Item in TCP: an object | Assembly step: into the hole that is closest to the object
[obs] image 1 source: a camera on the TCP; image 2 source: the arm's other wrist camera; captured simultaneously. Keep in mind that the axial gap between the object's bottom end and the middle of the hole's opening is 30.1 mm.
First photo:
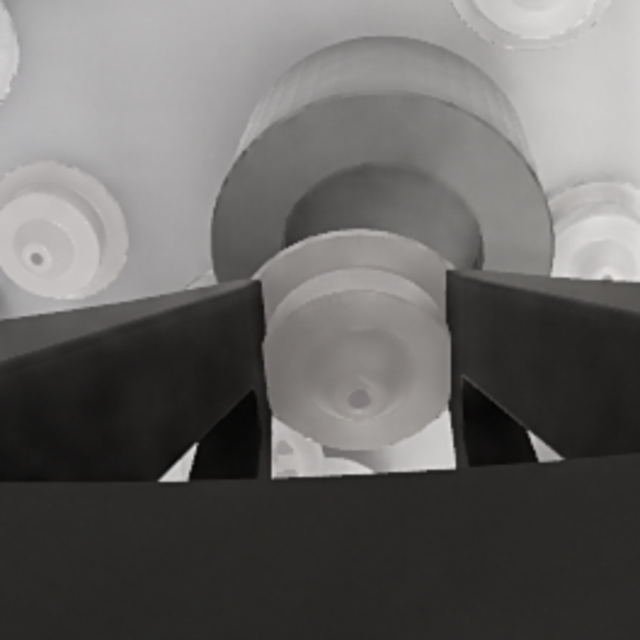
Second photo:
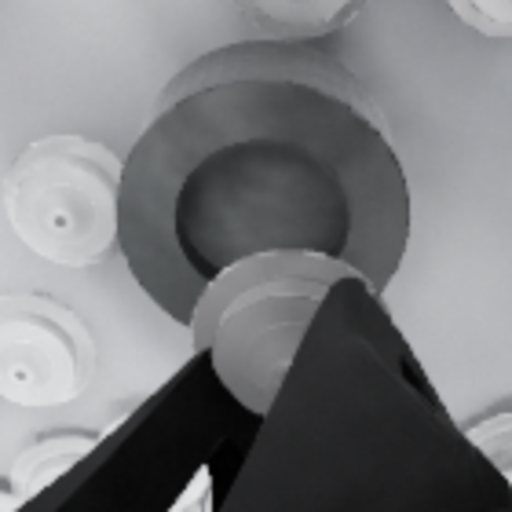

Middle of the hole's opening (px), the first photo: (381, 257)
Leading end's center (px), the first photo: (357, 338)
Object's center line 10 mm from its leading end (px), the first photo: (359, 390)
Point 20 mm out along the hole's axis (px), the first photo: (378, 334)
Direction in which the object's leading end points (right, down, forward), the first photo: [-0.03, -0.48, 0.88]
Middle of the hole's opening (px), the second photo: (262, 222)
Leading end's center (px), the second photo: (292, 332)
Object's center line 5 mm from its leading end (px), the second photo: (290, 351)
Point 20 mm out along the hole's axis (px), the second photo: (258, 275)
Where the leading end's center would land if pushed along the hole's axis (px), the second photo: (291, 244)
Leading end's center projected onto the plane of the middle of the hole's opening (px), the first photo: (366, 219)
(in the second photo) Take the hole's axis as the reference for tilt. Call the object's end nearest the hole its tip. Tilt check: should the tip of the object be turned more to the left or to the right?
left
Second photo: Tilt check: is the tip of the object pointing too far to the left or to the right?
right
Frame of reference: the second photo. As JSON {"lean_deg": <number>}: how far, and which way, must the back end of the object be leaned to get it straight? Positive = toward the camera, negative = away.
{"lean_deg": 2}
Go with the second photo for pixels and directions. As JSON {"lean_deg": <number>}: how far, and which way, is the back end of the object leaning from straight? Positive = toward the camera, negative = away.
{"lean_deg": -2}
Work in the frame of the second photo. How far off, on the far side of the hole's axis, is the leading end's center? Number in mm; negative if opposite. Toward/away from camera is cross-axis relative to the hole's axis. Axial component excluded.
+4.0
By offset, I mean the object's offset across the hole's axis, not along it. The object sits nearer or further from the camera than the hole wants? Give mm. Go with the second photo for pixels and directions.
Further, 4.0 mm.
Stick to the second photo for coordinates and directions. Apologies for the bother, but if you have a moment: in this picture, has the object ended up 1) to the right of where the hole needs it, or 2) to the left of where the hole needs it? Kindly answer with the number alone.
1
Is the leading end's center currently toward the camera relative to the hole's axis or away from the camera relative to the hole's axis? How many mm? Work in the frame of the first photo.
Toward, 5.9 mm
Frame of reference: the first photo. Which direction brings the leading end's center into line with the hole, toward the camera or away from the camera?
Away
